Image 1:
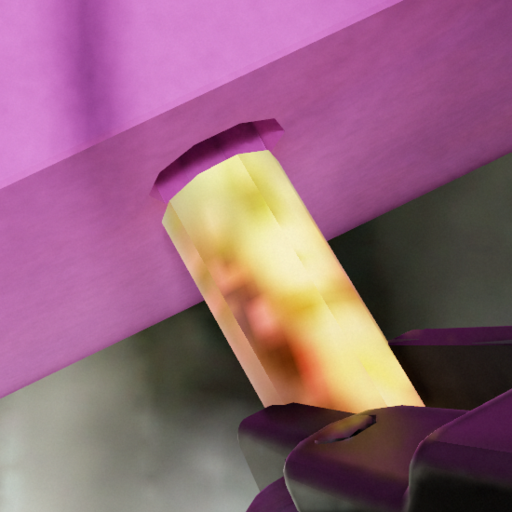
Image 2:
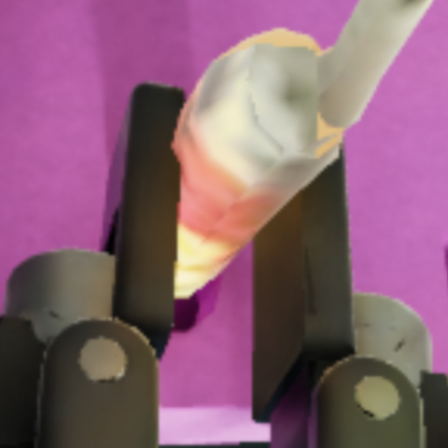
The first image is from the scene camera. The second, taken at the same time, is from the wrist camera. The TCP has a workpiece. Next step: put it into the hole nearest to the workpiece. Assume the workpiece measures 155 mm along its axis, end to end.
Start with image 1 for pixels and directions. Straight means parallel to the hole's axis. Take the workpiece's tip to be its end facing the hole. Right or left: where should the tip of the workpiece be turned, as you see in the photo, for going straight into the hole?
right
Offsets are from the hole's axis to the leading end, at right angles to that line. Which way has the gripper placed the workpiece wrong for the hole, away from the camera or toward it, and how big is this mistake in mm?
Away from the camera, 4.4 mm.
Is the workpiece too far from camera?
Yes
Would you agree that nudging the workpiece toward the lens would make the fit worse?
No
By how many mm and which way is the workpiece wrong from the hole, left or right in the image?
1.4 mm left
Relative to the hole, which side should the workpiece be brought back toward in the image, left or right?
Right
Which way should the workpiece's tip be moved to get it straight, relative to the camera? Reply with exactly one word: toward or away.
toward
